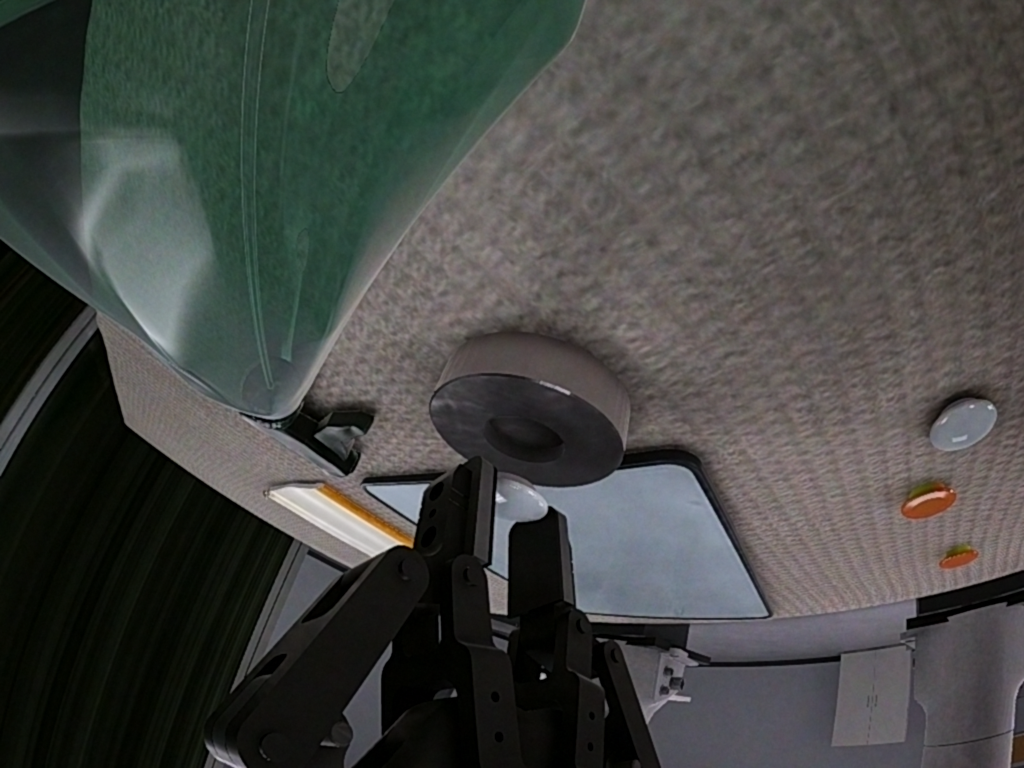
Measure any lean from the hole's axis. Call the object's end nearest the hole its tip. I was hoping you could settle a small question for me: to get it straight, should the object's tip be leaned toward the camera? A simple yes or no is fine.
Yes
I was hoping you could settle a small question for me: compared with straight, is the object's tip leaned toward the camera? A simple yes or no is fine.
No
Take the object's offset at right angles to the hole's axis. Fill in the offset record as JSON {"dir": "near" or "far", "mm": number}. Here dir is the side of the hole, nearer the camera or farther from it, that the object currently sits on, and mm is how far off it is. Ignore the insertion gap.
{"dir": "far", "mm": 3.2}
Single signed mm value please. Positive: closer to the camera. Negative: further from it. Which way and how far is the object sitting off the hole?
-3.2
